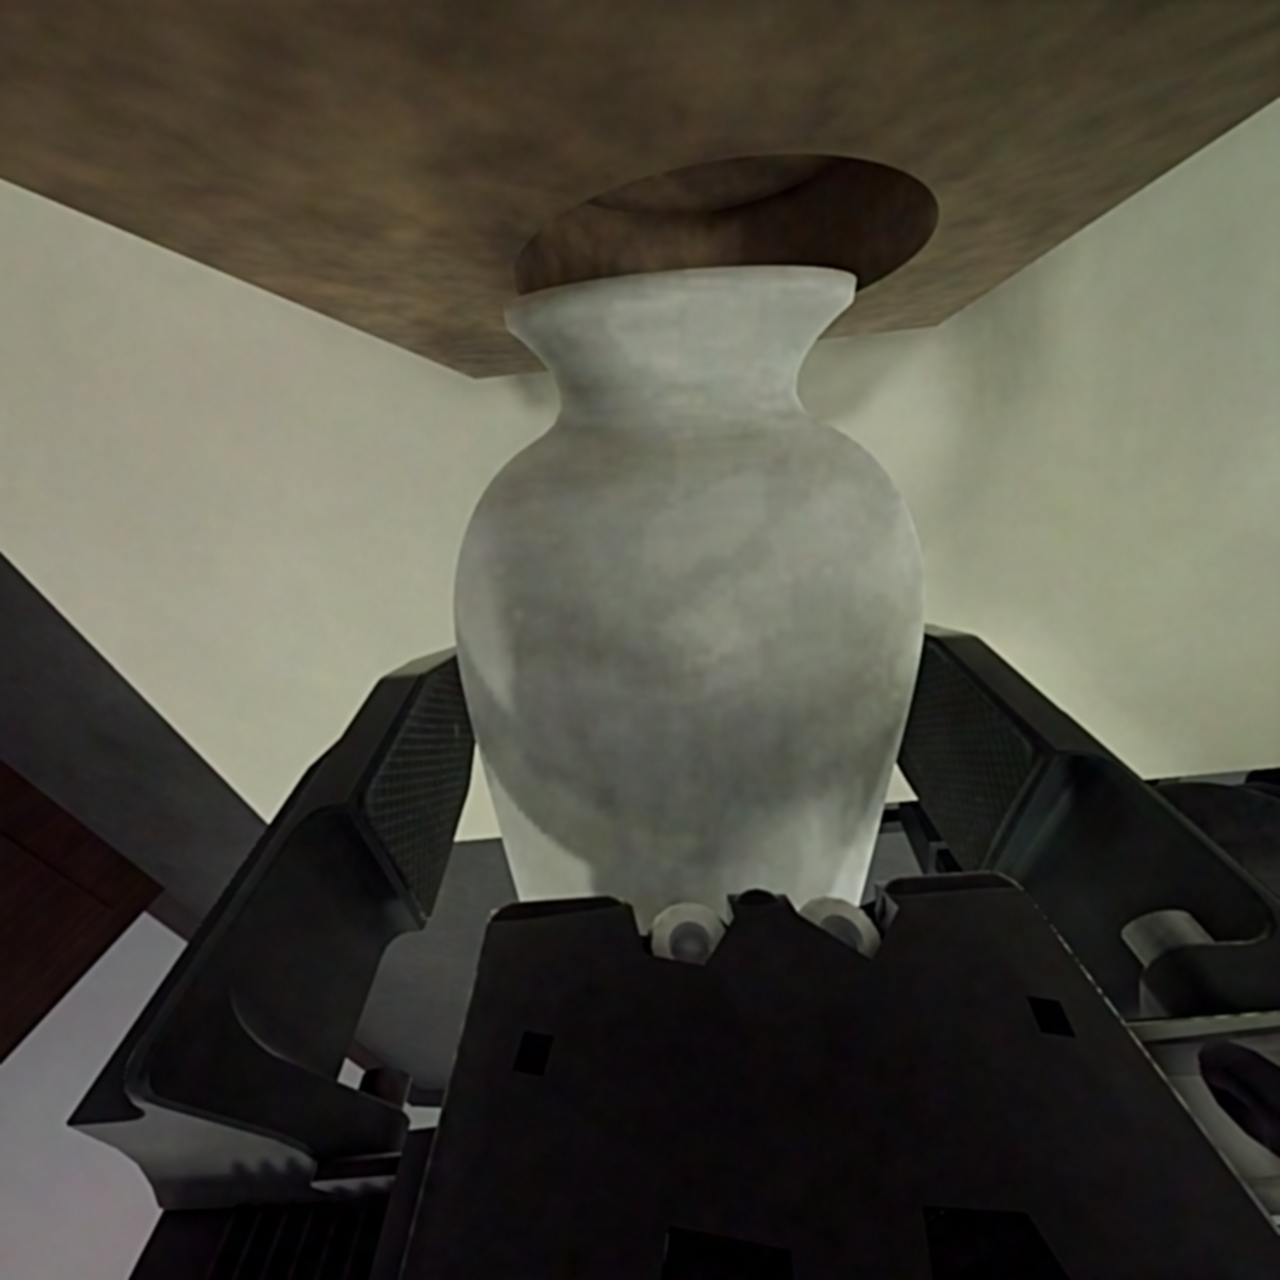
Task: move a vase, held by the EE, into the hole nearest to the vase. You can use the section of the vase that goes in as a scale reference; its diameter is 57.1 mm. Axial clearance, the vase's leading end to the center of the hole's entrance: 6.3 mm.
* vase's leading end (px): [673, 301]
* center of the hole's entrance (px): [712, 277]
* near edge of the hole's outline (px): [719, 156]
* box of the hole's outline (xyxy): [513, 153, 936, 334]
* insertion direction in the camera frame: [-0.07, -0.95, -0.30]
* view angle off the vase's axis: 84°
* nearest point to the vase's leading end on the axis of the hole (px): [713, 323]
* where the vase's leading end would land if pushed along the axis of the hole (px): [671, 246]

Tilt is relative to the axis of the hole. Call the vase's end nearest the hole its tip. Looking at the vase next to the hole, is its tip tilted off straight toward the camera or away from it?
Its tip is tilted off toward the camera.

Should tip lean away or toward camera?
away

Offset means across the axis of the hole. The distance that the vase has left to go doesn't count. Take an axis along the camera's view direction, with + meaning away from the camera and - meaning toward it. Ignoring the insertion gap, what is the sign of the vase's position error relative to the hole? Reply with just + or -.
-

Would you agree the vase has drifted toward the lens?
Yes

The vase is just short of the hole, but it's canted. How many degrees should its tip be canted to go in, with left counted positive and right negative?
+2°

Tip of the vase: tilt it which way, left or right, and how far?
2° to the left
